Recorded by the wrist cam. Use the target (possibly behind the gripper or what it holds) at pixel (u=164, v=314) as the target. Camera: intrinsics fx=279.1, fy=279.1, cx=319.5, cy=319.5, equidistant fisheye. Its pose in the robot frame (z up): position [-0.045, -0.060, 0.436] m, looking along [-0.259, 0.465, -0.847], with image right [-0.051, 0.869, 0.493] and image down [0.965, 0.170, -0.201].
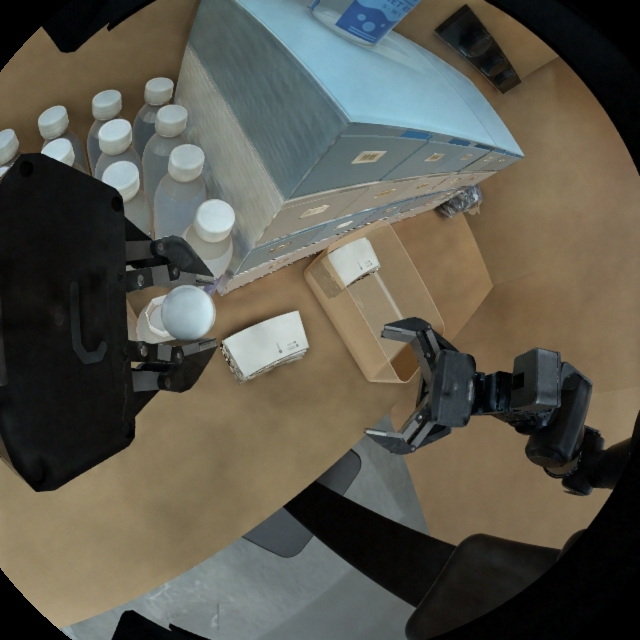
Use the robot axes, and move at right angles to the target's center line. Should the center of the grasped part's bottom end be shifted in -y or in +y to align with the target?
-y

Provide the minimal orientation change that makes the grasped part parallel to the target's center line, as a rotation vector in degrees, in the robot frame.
[-9, -15, 0]

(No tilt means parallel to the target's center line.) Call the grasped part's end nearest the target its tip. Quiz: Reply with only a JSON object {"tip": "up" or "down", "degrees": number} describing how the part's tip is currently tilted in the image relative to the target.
{"tip": "up", "degrees": 14}

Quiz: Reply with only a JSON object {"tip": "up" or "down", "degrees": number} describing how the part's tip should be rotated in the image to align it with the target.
{"tip": "down", "degrees": 14}

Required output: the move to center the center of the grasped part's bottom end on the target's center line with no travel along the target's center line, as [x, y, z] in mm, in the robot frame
[0.0, -17.5, 0.0]

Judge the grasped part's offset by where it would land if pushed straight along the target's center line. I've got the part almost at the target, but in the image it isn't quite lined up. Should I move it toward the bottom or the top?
top

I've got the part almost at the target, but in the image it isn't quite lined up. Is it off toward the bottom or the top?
bottom

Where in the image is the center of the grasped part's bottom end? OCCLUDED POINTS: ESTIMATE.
(190,312)

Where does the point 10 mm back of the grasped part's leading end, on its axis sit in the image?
(188,313)

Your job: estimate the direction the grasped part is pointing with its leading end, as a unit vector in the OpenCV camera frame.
[-0.33, -0.03, 0.94]

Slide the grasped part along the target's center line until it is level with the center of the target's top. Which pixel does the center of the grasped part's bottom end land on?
(188,318)
